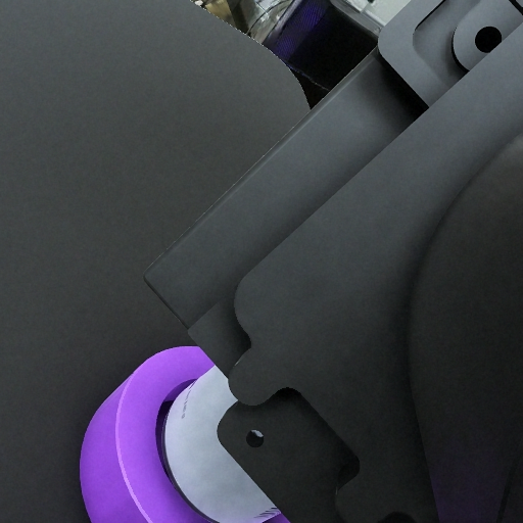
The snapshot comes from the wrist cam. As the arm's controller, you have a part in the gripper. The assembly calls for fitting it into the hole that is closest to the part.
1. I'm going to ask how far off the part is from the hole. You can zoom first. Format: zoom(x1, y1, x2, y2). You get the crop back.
zoom(90, 283, 330, 523)
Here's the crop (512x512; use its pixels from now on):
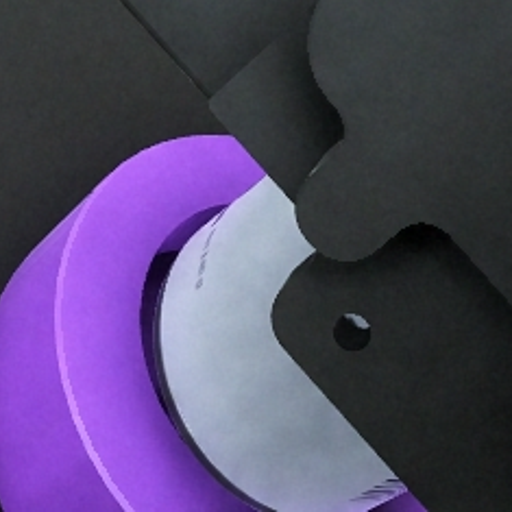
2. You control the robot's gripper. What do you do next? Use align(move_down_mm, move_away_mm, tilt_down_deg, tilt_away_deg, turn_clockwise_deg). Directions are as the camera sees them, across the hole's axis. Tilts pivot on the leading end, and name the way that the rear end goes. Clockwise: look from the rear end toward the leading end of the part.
align(-2.9, 3.8, -1, -1, 0)
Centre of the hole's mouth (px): [279, 345]
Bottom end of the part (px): [284, 363]
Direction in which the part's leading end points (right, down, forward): [-0.61, 0.57, 0.55]
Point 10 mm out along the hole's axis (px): [312, 321]
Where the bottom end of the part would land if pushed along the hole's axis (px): [274, 370]
